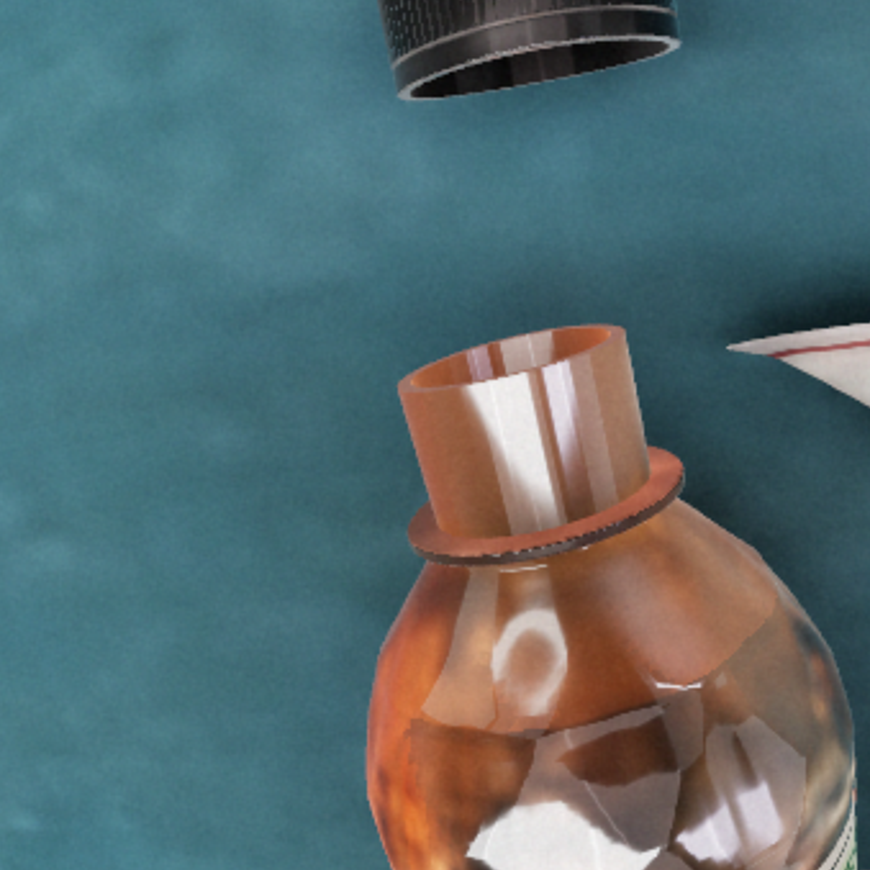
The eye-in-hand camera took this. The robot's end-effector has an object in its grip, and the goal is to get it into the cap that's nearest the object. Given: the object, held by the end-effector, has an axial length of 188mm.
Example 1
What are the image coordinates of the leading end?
(509, 354)
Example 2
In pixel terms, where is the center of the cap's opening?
(539, 67)
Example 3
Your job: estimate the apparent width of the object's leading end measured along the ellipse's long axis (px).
234
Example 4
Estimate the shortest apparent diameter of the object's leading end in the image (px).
38
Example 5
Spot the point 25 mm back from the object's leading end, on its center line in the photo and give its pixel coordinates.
(559, 556)
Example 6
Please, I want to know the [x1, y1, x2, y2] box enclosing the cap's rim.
[408, 39, 668, 98]
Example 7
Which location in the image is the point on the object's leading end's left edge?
(397, 383)
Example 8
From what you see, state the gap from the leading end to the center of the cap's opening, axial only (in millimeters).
31.0
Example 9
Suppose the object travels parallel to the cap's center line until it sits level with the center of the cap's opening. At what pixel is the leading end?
(451, 80)
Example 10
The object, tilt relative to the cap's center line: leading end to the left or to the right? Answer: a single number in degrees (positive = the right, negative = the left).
-1
